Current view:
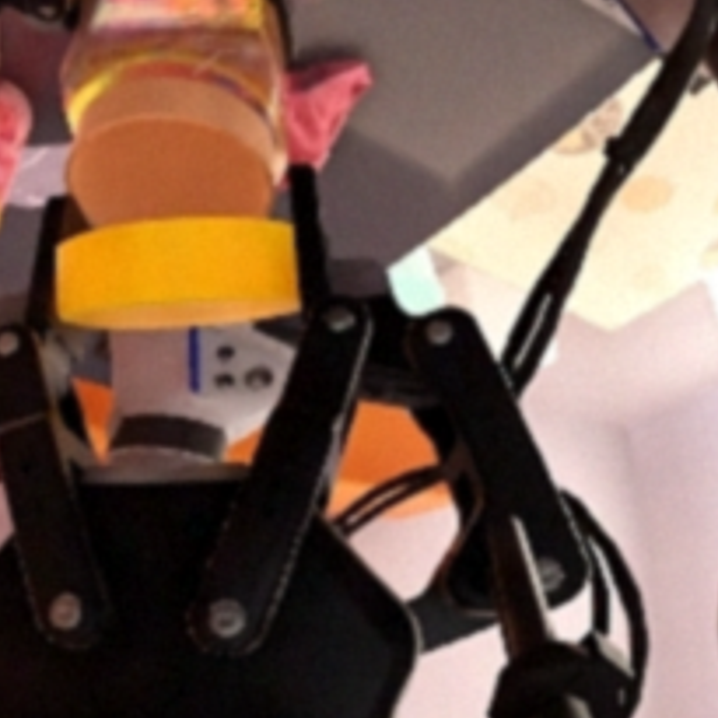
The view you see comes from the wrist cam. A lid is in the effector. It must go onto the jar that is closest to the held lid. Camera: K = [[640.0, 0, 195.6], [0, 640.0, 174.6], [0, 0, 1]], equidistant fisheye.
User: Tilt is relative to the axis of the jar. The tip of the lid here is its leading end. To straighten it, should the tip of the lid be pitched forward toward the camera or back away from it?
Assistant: The tip should be pitched back away from the camera.
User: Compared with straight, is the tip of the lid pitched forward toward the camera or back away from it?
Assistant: The tip is pitched forward toward the camera.
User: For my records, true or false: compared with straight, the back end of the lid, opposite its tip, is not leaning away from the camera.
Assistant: False
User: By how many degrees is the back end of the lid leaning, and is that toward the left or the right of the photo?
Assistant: 10°, toward the right.
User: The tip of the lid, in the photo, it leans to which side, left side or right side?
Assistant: left
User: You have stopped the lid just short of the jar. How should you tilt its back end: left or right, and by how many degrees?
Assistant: Left, 10°
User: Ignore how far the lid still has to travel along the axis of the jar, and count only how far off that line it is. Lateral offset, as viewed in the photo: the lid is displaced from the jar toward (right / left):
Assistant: Right
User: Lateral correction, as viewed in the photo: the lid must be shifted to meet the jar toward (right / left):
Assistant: Left
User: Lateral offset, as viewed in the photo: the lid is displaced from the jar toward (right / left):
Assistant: Right
